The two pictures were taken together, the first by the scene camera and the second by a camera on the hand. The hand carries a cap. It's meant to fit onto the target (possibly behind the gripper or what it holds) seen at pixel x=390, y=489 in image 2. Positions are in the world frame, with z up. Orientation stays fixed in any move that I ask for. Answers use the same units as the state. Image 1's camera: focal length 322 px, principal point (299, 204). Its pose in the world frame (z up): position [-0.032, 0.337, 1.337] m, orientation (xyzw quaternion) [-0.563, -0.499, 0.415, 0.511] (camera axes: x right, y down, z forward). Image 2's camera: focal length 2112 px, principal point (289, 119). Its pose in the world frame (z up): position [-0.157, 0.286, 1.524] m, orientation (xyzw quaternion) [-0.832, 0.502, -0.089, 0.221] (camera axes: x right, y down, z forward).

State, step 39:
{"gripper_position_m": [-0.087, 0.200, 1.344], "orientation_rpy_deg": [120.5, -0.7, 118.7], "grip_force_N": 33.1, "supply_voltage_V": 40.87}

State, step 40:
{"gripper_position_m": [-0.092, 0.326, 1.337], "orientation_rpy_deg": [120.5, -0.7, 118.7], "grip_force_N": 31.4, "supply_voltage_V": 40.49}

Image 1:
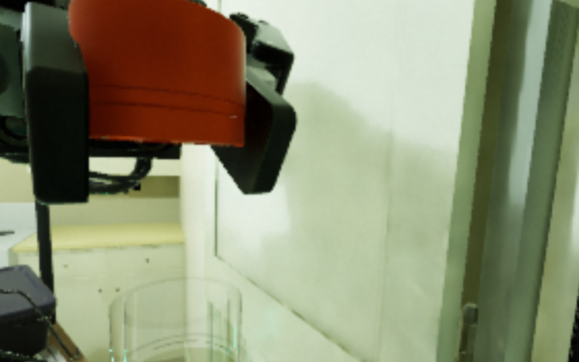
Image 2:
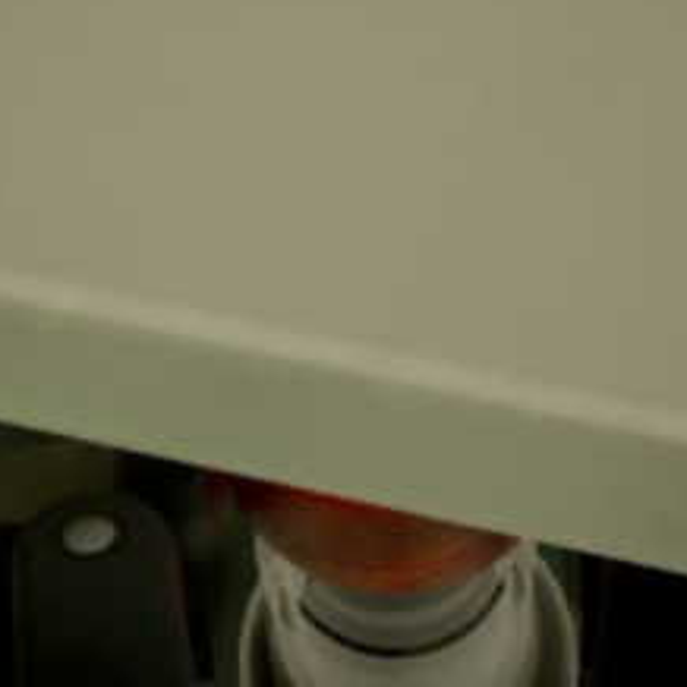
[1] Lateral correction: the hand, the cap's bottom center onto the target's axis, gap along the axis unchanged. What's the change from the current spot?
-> [0.003, 0.003, 0.000]
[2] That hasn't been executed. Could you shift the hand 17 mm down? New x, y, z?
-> [-0.092, 0.326, 1.320]
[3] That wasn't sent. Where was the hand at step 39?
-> [-0.087, 0.200, 1.344]
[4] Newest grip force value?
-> 31.4 N
